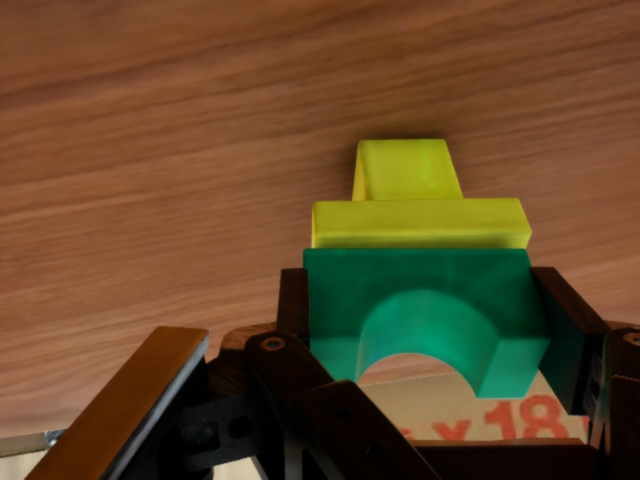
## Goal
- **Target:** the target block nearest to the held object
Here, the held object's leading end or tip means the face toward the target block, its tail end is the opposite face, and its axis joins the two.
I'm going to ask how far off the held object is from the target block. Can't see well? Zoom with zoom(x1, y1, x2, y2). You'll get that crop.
zoom(220, 70, 600, 450)
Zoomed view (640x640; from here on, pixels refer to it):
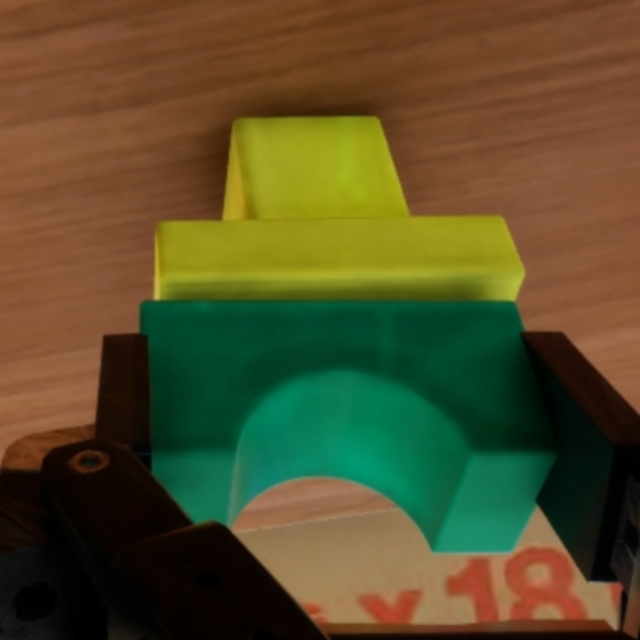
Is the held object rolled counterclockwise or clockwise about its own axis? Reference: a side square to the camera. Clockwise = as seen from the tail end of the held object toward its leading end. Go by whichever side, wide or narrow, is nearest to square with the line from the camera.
clockwise
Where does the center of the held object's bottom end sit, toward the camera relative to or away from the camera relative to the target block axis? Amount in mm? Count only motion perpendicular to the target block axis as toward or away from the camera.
away, 0.3 mm
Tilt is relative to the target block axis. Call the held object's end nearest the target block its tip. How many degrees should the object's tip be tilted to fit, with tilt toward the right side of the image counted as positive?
-1.8°
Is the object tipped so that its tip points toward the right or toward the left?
Its tip points toward the right.
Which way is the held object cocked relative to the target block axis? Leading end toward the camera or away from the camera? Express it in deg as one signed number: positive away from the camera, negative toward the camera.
0.5
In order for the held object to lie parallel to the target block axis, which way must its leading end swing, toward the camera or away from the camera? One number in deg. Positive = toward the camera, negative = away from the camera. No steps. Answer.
0.5
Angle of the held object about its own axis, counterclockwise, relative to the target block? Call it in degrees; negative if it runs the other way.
0.2
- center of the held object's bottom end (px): (317, 355)
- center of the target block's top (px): (333, 334)
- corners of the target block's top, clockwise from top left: (158, 278), (530, 271), (486, 383), (155, 391)
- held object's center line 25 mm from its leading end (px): (336, 480)
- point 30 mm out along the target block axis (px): (365, 483)
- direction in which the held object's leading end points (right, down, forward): [-0.02, -0.73, 0.69]
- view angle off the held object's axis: 51.0°
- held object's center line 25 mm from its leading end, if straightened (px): (341, 480)
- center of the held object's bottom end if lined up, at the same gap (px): (337, 350)
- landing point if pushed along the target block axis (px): (314, 339)
